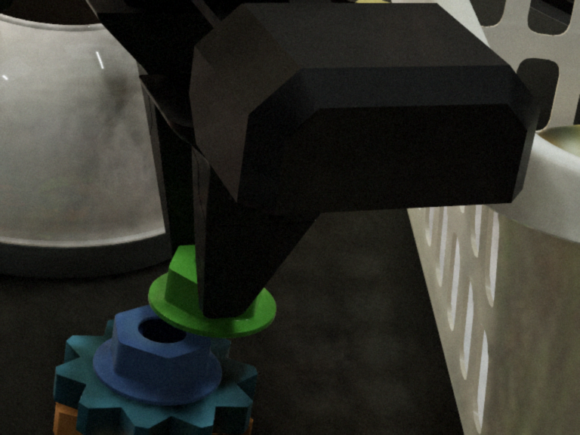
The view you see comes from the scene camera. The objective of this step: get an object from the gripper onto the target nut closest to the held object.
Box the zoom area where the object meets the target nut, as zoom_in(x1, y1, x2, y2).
zoom_in(10, 95, 350, 435)
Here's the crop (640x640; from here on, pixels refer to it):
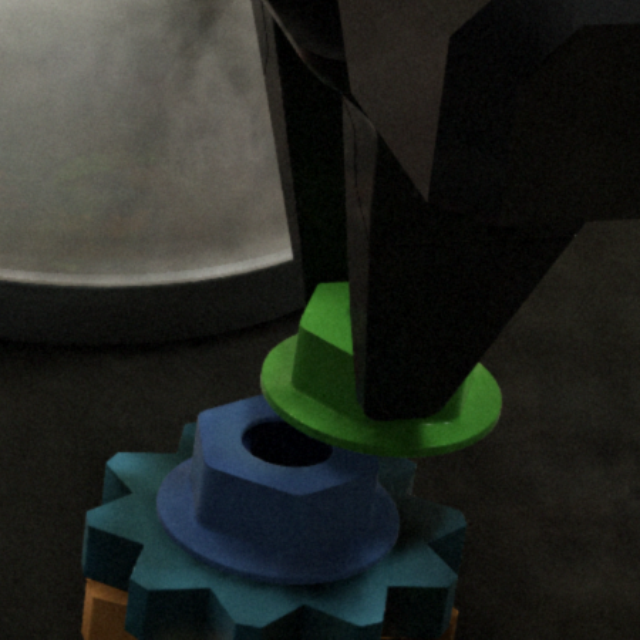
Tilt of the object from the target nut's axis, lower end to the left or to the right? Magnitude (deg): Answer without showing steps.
0 deg
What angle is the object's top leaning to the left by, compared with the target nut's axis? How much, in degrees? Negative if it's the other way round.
0
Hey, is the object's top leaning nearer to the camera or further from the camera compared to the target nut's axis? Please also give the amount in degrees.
0 deg
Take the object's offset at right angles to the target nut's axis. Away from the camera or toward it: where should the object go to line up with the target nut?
Toward it
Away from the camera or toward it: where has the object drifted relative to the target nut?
Away from it
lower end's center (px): (380, 395)
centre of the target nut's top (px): (287, 441)
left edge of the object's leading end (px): (260, 378)
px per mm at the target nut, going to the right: 7.3
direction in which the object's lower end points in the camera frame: [-0.16, 0.88, 0.44]
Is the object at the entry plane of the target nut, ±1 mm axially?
no
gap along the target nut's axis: 3 mm
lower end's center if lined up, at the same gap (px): (289, 424)
